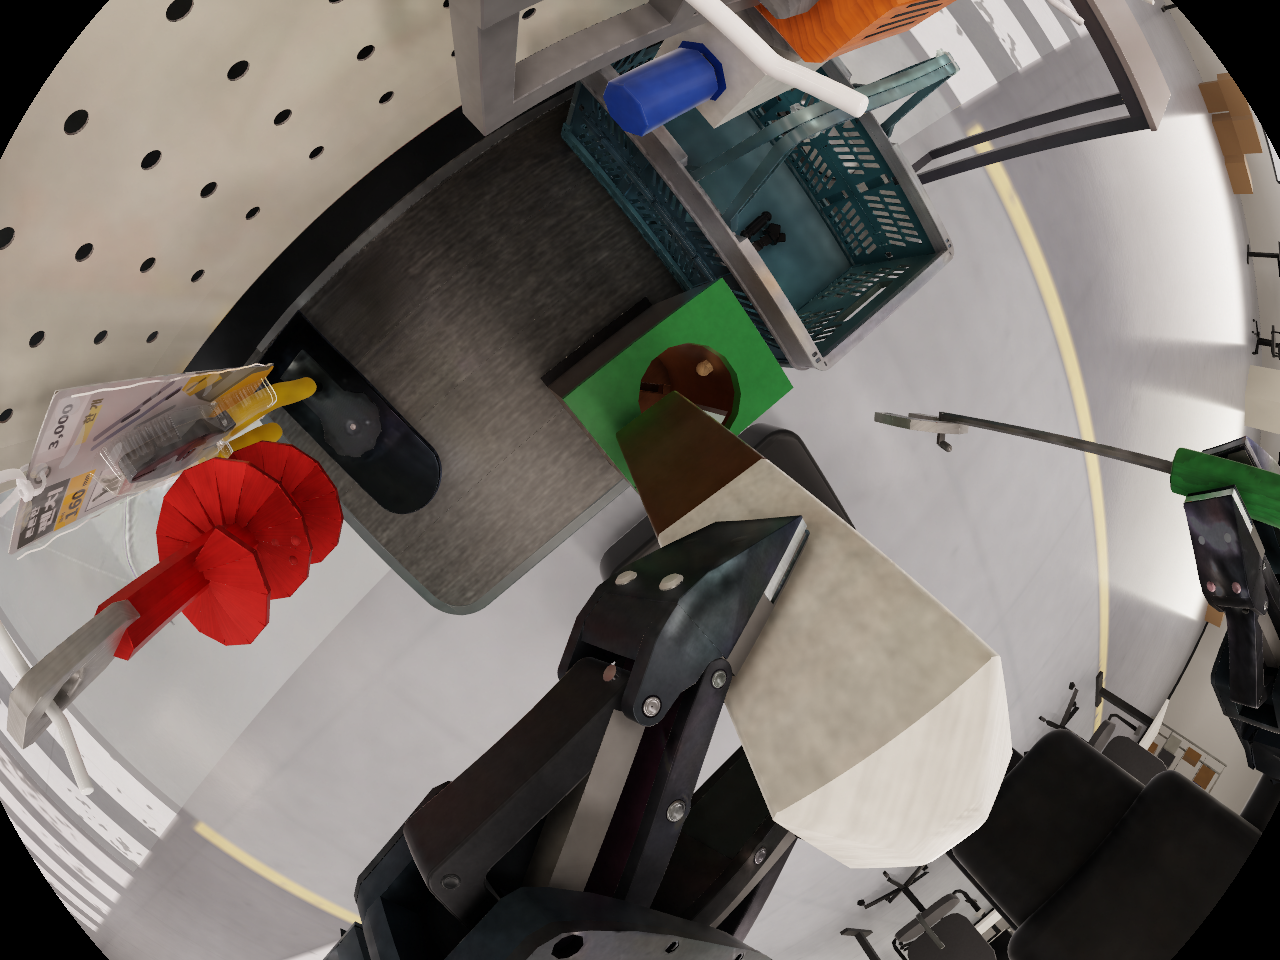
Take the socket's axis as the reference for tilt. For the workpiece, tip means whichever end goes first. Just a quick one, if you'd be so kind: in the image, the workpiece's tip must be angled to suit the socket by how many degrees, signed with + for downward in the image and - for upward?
+7.3°
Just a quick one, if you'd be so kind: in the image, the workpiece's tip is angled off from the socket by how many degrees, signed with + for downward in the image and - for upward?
-7.3°
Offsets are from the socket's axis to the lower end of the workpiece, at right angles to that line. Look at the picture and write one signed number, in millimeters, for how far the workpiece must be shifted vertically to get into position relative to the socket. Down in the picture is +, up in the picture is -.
-28.5 mm
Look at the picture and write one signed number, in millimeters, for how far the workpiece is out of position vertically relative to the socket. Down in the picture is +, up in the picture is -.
+28.5 mm
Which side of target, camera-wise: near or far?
Near.
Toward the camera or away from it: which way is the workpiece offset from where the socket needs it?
Toward
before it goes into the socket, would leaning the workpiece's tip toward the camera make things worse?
no
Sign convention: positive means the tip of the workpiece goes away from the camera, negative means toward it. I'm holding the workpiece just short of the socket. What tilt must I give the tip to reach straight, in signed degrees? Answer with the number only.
-3.0
